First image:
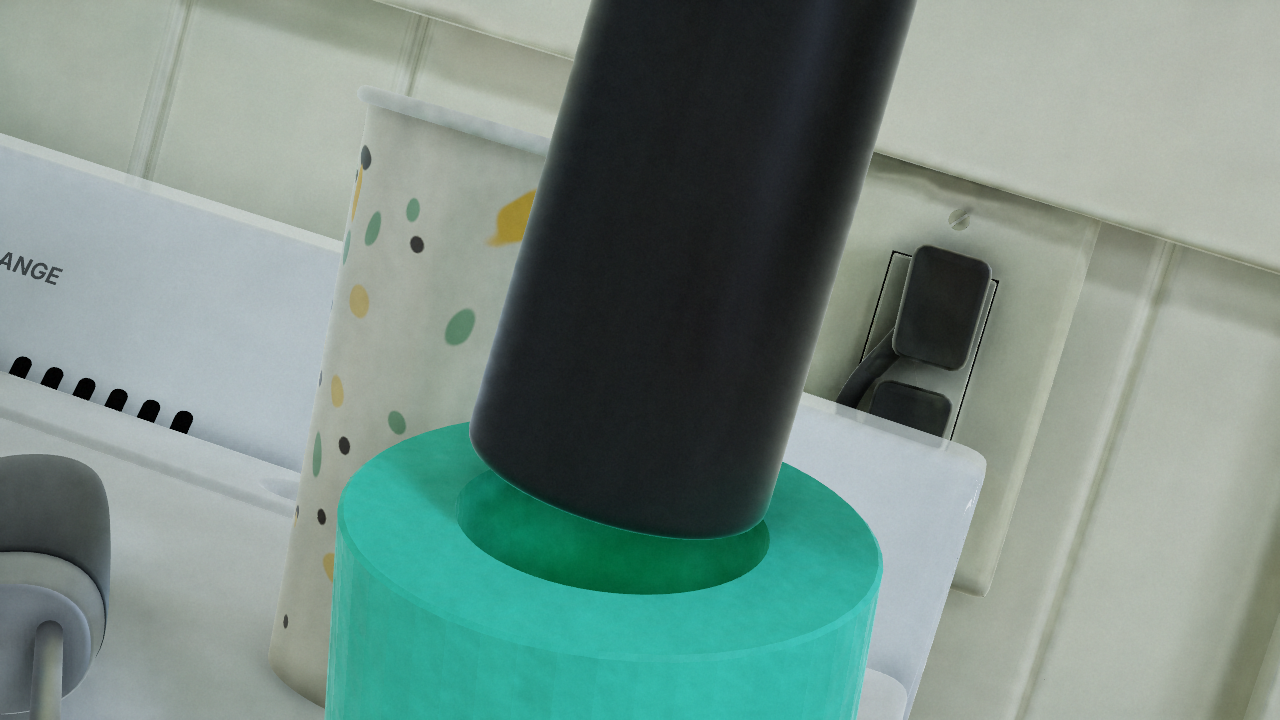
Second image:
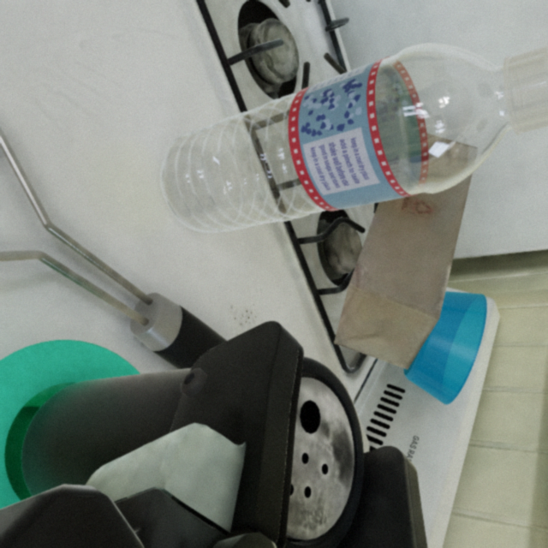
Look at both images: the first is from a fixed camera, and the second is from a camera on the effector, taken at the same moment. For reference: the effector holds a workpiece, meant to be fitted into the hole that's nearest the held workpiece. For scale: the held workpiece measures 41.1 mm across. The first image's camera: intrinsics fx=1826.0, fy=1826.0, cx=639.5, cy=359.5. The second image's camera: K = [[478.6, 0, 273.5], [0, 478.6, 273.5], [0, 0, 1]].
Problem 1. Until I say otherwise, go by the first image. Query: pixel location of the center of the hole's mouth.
(613,518)
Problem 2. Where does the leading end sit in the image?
(615,478)
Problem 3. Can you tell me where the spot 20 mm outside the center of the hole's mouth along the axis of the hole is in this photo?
(629,379)
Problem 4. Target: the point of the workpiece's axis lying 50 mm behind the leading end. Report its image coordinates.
(720,116)
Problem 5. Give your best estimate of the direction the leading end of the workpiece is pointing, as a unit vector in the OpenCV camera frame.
[-0.27, 0.93, 0.26]
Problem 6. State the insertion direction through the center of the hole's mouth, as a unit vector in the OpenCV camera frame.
[-0.11, 0.93, 0.35]
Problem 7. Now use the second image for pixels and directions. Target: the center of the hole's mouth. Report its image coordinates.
(74,446)
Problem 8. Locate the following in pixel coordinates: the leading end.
(87,446)
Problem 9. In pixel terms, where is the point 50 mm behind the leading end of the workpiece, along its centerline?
(180,449)
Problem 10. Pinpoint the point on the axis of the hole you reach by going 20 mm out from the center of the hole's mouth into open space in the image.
(106,435)
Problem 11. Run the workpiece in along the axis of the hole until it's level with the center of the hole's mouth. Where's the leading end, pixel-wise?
(80,448)
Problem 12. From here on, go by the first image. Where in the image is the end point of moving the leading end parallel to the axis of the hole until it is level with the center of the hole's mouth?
(611,512)
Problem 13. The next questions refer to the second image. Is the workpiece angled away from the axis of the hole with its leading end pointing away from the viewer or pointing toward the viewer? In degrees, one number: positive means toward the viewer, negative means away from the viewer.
-3.6
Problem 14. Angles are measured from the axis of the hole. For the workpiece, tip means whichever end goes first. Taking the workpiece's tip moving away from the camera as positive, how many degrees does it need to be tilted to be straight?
-3.6°
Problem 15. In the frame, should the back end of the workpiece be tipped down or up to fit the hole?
up
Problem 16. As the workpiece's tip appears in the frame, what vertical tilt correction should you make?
Tip tilted down
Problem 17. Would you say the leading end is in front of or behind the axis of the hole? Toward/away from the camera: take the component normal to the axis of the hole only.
Behind
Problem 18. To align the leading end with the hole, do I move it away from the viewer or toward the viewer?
Toward
